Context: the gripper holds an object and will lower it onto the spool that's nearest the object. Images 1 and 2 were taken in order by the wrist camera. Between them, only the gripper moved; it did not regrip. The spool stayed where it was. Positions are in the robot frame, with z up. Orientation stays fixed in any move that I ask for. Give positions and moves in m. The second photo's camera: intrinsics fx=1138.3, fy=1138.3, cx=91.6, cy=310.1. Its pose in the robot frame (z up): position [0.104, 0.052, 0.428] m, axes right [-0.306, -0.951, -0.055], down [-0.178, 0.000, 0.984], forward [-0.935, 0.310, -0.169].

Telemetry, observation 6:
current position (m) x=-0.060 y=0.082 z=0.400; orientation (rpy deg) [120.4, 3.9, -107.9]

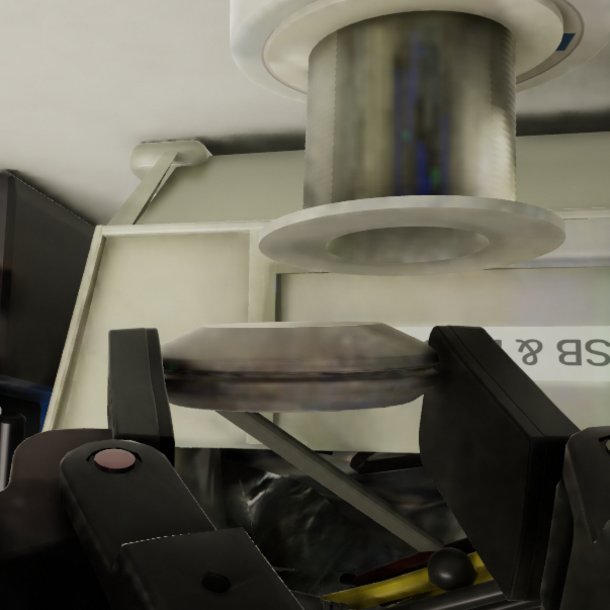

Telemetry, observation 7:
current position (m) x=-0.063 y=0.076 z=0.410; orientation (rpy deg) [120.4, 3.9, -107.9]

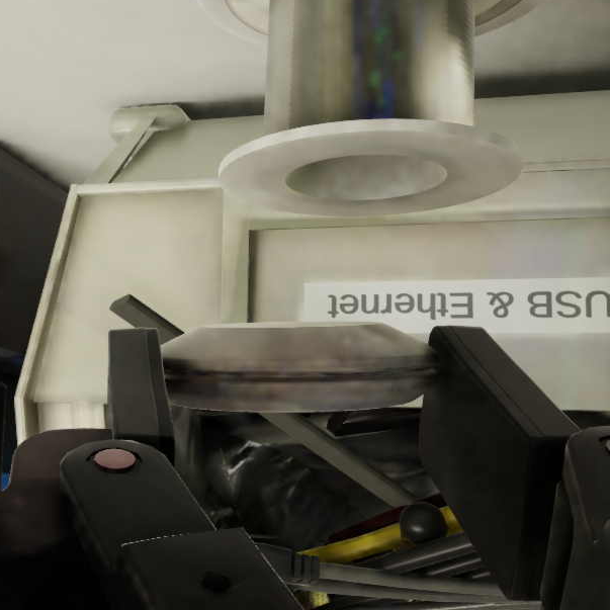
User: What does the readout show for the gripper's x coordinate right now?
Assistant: -0.063 m
